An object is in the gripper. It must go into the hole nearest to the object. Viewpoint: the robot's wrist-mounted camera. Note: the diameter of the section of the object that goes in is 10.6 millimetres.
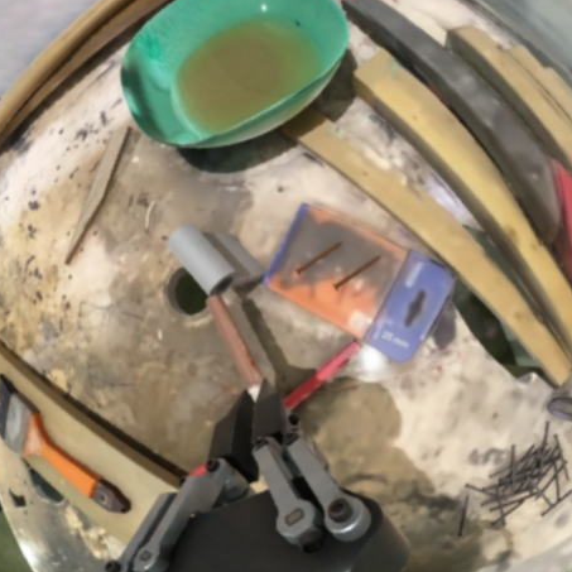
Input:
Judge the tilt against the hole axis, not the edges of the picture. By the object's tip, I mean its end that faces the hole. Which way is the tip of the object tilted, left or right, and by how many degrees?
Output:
Right, 13 degrees
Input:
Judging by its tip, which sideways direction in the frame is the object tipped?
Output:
Right
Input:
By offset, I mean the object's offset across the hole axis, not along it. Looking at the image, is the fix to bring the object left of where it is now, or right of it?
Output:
The fix is to bring it right.
